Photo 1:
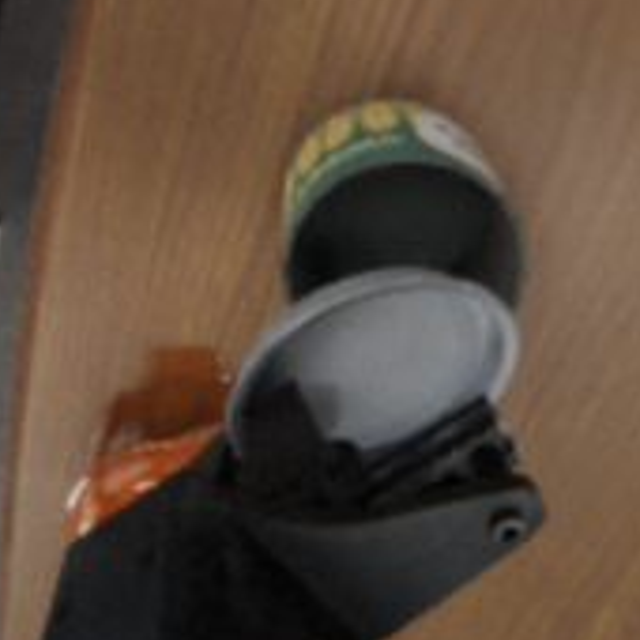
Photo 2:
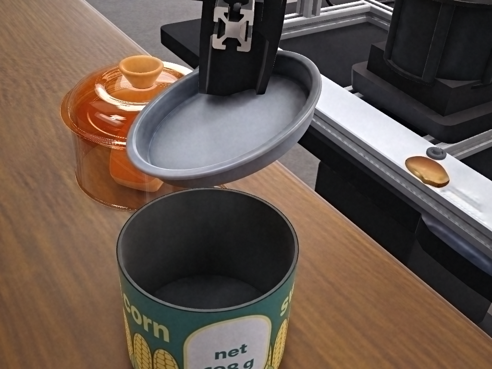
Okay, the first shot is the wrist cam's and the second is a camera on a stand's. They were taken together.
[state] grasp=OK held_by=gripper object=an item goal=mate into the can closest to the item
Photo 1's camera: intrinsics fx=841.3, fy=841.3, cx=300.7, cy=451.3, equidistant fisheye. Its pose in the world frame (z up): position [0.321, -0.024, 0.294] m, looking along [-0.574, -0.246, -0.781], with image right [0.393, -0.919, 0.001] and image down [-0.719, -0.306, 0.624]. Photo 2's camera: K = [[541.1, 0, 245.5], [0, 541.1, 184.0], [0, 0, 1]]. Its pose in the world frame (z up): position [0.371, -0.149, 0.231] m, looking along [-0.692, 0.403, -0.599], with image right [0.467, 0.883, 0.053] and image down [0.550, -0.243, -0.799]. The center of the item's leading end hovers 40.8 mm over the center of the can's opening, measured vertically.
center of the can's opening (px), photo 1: (406, 272)
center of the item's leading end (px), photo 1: (366, 368)
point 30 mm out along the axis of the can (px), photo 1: (420, 330)
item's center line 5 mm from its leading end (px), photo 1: (373, 384)
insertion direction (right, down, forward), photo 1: [0.00, -0.62, 0.78]
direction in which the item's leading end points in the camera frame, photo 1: [-0.28, -0.78, 0.55]
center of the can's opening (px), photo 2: (208, 242)
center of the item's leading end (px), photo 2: (229, 126)
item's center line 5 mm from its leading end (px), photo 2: (223, 114)
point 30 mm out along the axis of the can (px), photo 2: (210, 174)
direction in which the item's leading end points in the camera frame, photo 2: [0.33, 0.72, 0.60]
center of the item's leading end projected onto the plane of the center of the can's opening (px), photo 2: (225, 220)
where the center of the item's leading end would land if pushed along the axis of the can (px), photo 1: (355, 283)

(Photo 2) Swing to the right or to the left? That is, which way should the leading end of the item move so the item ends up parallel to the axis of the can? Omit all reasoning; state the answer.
left

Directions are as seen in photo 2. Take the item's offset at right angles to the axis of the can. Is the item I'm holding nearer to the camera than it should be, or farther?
It's farther than it should be.

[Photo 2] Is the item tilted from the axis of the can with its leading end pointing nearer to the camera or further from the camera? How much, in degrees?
2.5 degrees further

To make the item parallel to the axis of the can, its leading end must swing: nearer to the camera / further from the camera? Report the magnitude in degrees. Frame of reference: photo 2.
2.5 degrees nearer
